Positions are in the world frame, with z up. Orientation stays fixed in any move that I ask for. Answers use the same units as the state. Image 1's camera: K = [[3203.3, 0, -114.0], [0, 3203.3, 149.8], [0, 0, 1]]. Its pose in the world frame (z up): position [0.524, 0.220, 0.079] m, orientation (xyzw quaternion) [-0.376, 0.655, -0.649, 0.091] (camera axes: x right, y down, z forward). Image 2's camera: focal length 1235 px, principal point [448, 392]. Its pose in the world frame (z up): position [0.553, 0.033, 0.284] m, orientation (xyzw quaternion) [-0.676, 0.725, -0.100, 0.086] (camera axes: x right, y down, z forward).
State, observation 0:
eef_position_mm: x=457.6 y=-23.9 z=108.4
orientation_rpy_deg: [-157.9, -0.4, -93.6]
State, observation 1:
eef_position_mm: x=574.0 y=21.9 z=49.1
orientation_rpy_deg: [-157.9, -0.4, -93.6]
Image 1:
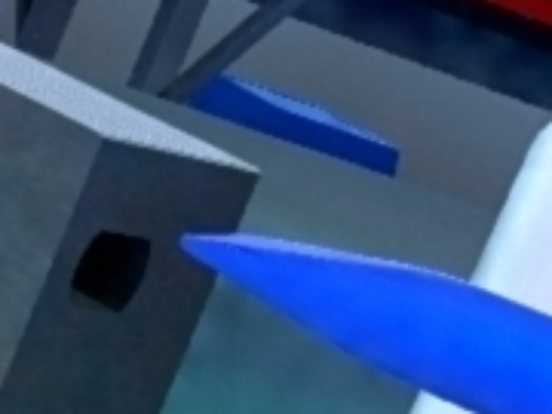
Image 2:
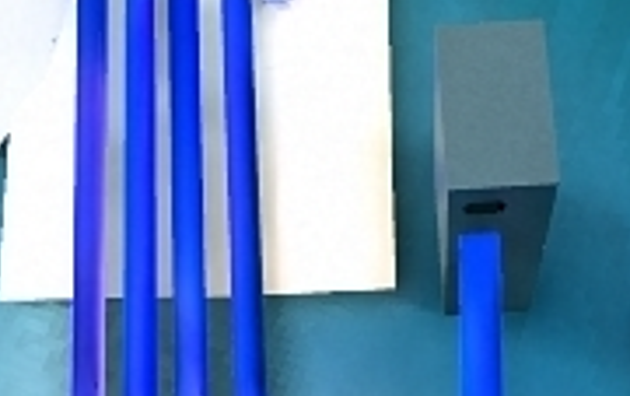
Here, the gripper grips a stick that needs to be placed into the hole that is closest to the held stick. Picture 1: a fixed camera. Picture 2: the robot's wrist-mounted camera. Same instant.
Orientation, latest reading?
[-157.9, -0.4, -93.6]
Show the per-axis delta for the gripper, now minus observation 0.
x=116.4 y=45.8 z=-59.3
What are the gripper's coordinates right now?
x=574.0 y=21.9 z=49.1
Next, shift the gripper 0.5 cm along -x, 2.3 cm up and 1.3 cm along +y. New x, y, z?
x=569.0 y=34.9 z=72.1
